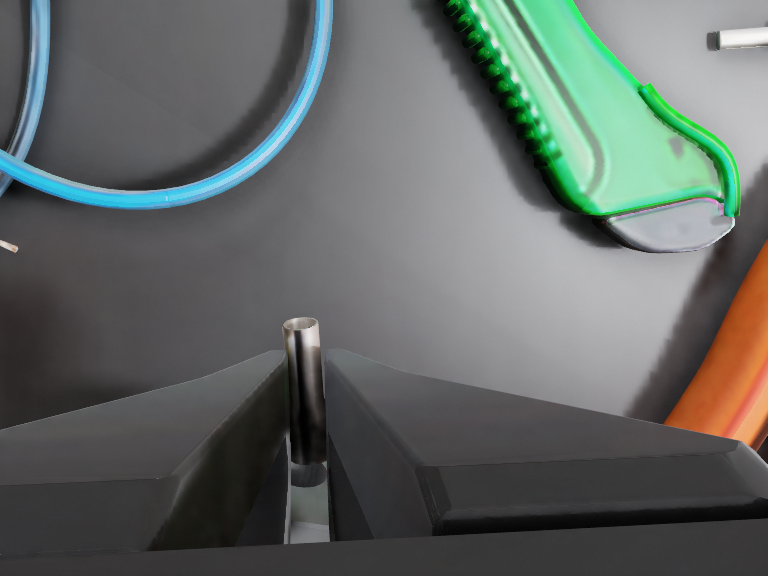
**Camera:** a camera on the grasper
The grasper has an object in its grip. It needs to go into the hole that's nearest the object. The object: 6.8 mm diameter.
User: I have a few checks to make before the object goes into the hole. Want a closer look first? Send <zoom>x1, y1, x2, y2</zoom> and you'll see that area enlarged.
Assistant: <zoom>180, 256, 500, 576</zoom>
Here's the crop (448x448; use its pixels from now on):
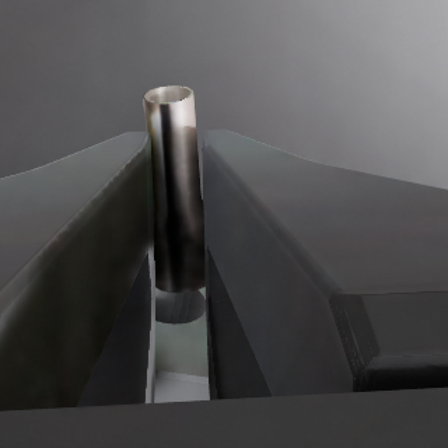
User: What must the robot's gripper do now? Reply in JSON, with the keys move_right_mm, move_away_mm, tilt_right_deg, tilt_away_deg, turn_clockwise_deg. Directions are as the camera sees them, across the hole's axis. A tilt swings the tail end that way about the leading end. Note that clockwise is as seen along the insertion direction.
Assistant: {"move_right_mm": -1.1, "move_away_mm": 6.4, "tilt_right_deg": 15, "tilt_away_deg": -2, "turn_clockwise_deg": 0}
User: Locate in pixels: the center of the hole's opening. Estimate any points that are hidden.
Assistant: (168, 299)
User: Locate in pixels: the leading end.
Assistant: (183, 275)
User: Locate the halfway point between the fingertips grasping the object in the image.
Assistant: (178, 190)
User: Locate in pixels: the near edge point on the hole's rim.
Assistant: (162, 322)
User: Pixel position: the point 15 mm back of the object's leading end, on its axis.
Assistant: (172, 146)
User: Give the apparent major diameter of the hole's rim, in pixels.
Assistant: 78
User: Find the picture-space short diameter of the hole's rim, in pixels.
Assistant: 45
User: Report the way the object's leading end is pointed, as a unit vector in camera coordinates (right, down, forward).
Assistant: [0.04, 0.95, 0.32]
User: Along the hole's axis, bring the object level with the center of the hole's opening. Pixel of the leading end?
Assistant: (169, 334)
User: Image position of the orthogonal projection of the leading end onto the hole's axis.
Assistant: (180, 242)
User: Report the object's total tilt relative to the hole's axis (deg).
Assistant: 15.5
